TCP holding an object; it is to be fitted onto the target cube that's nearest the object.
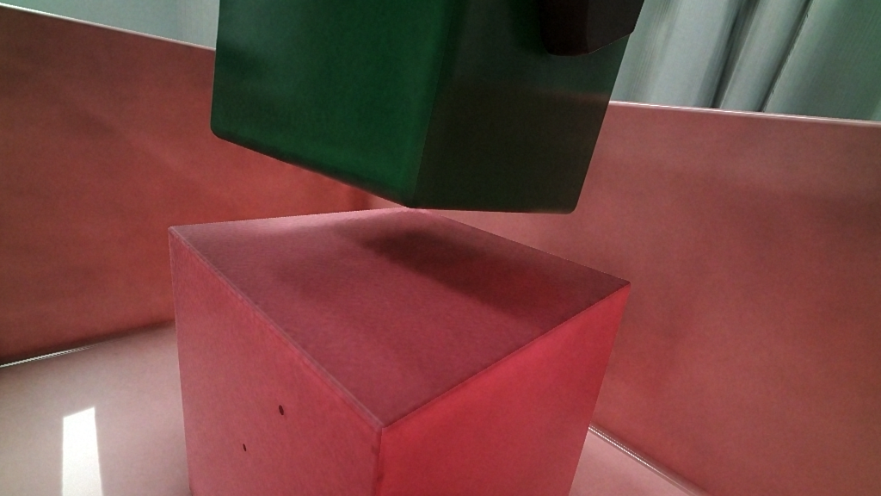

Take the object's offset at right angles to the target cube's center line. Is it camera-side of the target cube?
No.
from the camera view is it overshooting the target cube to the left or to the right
to the left
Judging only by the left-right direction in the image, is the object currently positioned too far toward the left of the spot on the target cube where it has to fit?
Yes
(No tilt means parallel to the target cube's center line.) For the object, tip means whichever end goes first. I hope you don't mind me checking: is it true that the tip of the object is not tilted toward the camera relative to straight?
No
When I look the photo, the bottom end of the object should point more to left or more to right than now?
right
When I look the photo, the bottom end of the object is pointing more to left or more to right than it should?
left
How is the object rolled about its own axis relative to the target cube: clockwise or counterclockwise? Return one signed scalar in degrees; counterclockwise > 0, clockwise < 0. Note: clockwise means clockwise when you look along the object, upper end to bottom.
3.7
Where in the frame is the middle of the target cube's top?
(407, 253)
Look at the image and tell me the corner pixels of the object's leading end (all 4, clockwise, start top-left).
(204, 135), (401, 167), (576, 217), (410, 213)
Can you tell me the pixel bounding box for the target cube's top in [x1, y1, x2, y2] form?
[161, 205, 634, 428]
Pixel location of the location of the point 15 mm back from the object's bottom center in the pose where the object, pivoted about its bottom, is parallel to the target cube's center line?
(414, 92)
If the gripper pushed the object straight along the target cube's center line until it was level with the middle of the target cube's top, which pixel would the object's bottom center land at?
(396, 242)
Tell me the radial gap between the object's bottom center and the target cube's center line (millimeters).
6.0 mm
